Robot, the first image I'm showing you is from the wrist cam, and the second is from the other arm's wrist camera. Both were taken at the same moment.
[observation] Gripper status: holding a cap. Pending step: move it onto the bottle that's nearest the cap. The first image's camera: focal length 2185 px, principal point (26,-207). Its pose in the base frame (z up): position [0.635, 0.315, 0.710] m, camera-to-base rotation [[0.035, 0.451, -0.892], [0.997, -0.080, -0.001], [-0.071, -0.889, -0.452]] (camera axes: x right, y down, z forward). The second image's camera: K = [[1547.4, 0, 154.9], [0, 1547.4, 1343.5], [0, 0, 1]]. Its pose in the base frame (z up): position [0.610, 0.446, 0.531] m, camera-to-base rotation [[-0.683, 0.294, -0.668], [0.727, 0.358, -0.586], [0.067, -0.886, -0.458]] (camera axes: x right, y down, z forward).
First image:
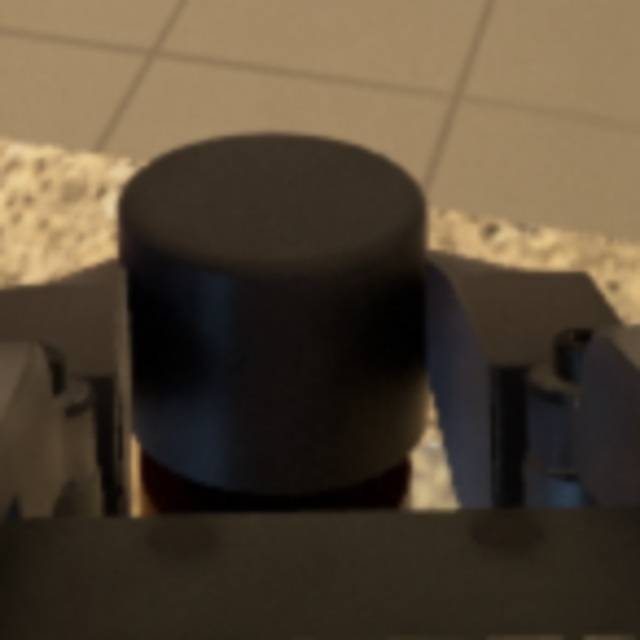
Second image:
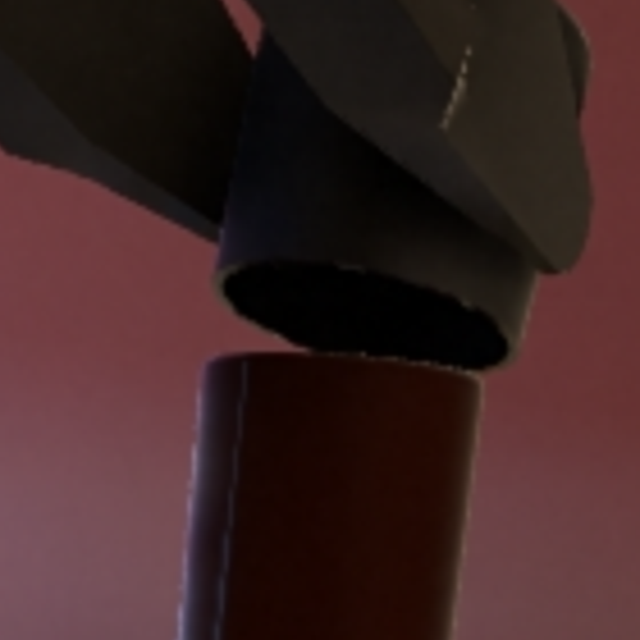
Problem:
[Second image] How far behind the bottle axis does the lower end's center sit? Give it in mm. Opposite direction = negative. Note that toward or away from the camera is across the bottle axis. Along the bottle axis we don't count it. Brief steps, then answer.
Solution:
The second image: lower end at (364,321), bottle at (342,369)
The first image: lower end at (275,406), bottle at (273,451)
Let g be the gap along the axis, d the offset away from the second image's camera, and s the offset to the right in the second image
s ≈ 1.7 mm
In the second image it looks 4.1 mm out along the axis: 1.0 g - 0.09 d = 4.1
In the first image it looks 0.4 mm across the axis (right is positive): -0.7 d + 0.72 s = 0.4
Solving: g = 4.2 mm, d = 1.2 mm
Answer: +1.2
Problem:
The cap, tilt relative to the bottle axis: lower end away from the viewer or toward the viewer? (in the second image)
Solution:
Toward
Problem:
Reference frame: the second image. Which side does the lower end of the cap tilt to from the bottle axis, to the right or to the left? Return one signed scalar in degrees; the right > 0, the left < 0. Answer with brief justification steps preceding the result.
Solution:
Lower end at (364,321)
10 mm back along its center line: (391,203)
If it were straight, that would be at (378,197)
The difference has a component of 14.1 px to the right
At about 10.49 px/mm, that's 14.1 / 10.49 = 1.3 mm
Its top leans asin(1.3 / 10) = 7° that way, so its lower end points to the left
Answer: -7
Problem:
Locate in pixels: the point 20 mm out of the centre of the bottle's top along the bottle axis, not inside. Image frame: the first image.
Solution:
(269,298)
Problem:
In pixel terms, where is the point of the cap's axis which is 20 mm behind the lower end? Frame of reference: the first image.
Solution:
(271,229)
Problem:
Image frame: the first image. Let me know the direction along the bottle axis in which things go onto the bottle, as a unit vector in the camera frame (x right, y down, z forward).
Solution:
[0.07, 0.89, 0.45]
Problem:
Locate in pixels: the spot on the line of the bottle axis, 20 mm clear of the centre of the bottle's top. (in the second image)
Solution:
(369,116)
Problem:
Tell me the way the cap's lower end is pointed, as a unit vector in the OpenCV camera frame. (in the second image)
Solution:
[-0.21, 0.92, 0.33]
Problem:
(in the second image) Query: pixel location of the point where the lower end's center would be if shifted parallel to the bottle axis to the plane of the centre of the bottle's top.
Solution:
(359,371)
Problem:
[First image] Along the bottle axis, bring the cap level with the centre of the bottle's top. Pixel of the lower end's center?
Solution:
(276,437)
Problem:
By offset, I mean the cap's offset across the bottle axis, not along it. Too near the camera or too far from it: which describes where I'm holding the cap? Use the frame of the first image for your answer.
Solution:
Too far from it.
